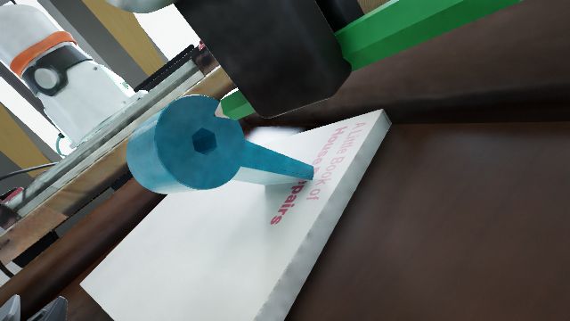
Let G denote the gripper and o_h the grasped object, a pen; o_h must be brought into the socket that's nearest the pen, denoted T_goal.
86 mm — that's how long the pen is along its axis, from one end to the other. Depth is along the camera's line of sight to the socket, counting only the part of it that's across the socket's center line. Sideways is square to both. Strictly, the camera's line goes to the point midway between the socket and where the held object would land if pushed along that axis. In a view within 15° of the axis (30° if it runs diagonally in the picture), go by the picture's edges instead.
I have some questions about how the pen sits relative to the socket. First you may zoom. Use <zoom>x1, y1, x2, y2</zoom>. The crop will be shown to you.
<zoom>150, 60, 270, 180</zoom>
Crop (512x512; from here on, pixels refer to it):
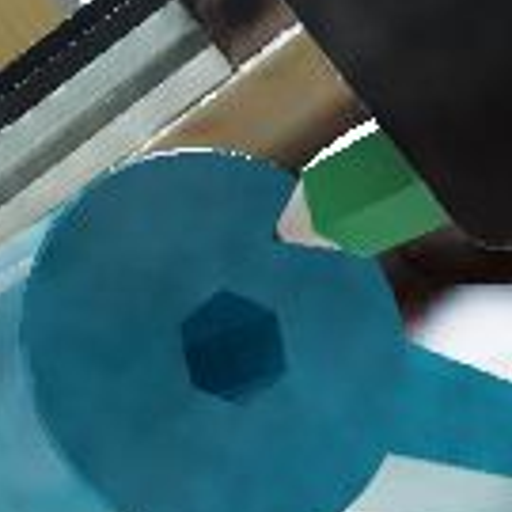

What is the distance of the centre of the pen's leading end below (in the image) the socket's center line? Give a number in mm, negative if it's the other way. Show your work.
Leading end at [272, 237], socket at [234, 348]
Gap along the axis ≈ 7.1 mm
Pushed straight in, it lands at [228, 259]
Its miss has a component of 83.7 px toward the top of the picture
Scale that way ≈ 13.75 px/mm
Offset = 83.7 / 13.75 = 6.1 mm
So: -6.1
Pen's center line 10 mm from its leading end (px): [342, 203]
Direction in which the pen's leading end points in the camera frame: [-0.63, 0.12, 0.77]
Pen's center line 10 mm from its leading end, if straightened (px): [342, 202]
